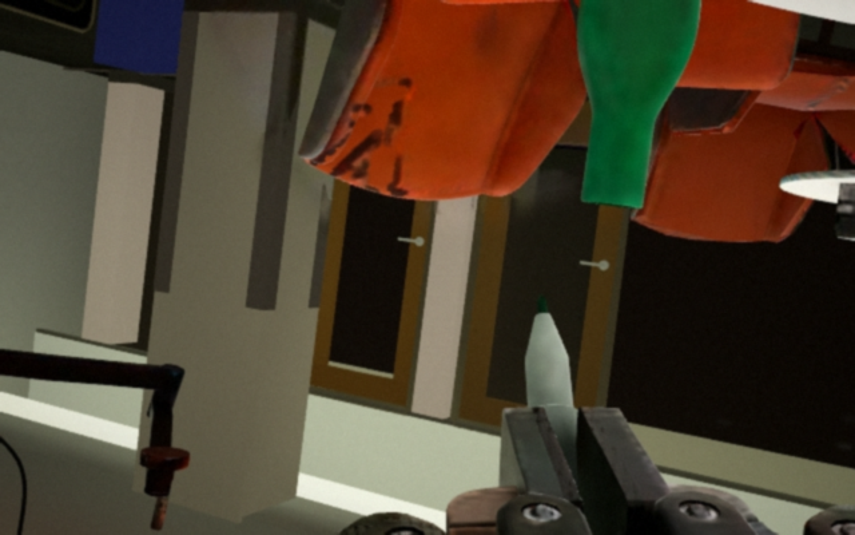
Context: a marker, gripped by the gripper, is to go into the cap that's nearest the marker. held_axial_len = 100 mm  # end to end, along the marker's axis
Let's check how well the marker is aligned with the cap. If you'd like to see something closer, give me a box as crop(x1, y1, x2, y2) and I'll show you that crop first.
crop(450, 130, 780, 460)
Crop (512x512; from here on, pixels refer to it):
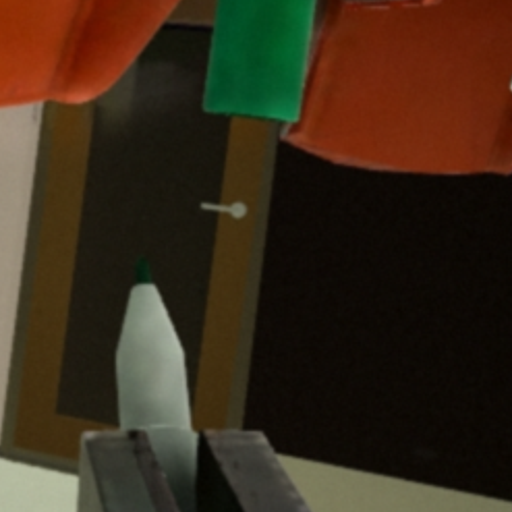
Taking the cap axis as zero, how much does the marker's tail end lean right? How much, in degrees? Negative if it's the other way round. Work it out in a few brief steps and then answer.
Leading end at (140, 252)
20 mm back along its center line: (153, 400)
If it were straight, that would be at (119, 405)
The difference has a component of 33.9 px right
At about 8.06 px/mm, that's 33.9 / 8.06 = 4.2 mm
Its tail end leans asin(4.2 / 20) = 12° that way, so its leading end points left
Answer: 12
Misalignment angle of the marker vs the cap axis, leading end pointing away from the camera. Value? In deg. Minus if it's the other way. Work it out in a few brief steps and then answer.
If it were straight, the marker would be seen about 93° from end-on
It's seen about 65° from end-on
Its tail end leans 93 - 65 = 28° toward the camera, so its leading end points away from the camera
Answer: 28
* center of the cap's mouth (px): (249, 116)
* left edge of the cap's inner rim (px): (208, 111)
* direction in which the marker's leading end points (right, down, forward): [-0.02, -0.89, 0.45]
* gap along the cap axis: 18.1 mm
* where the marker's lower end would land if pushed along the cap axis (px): (160, 111)
